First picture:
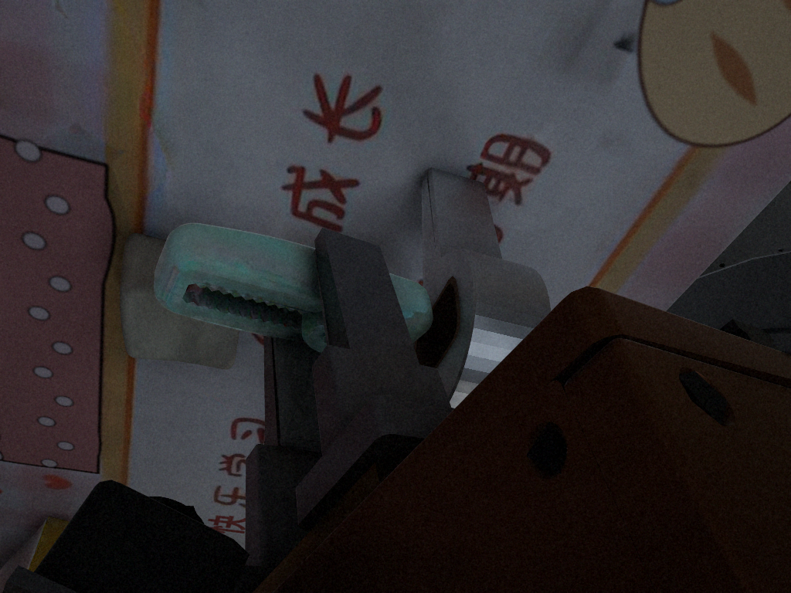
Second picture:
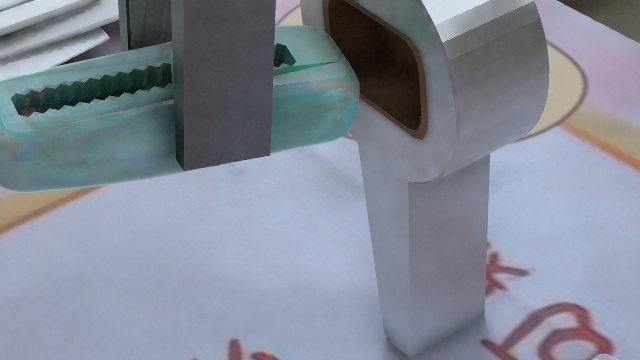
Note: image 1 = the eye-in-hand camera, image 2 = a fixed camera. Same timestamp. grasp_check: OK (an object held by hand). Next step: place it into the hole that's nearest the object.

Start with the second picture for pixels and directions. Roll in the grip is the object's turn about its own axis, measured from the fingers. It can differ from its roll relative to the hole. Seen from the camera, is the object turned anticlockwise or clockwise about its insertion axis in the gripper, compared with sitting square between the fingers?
Clockwise
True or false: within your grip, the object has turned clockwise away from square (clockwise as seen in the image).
True
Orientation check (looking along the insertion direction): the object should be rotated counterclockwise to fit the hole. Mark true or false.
True
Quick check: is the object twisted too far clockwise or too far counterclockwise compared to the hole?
clockwise
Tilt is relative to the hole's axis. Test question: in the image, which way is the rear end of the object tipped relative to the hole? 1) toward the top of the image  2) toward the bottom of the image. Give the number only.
1
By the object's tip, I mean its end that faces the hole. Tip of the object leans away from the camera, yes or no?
No
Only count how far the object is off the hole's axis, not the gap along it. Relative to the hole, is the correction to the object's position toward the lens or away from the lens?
Toward the lens
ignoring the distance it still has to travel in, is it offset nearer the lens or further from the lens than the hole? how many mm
further from the lens, 2.1 mm
